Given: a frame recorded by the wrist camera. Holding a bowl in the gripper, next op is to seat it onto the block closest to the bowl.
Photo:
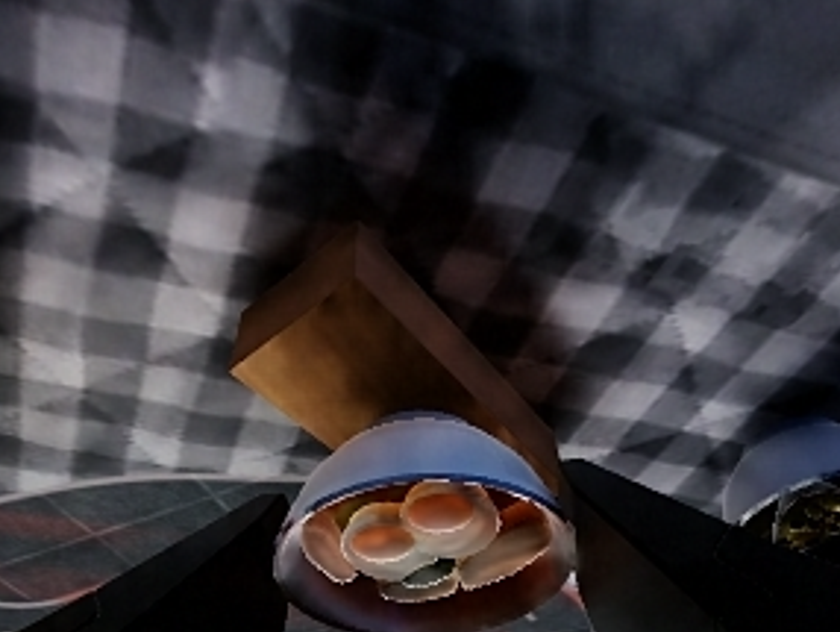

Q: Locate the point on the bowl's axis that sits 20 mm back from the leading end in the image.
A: [424, 569]

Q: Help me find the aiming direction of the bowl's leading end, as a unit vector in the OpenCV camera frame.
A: [-0.03, -0.66, 0.75]

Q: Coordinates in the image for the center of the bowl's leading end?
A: [417, 455]

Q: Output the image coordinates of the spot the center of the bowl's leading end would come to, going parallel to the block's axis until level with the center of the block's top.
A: [415, 426]

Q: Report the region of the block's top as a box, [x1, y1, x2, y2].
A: [215, 276, 579, 546]

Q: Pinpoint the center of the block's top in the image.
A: [416, 437]

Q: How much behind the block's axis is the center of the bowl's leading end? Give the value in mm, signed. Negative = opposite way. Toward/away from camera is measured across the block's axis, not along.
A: -2.9

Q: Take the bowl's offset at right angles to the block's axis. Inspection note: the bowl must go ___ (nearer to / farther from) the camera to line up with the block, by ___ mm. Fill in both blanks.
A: Farther from, 2.9 mm
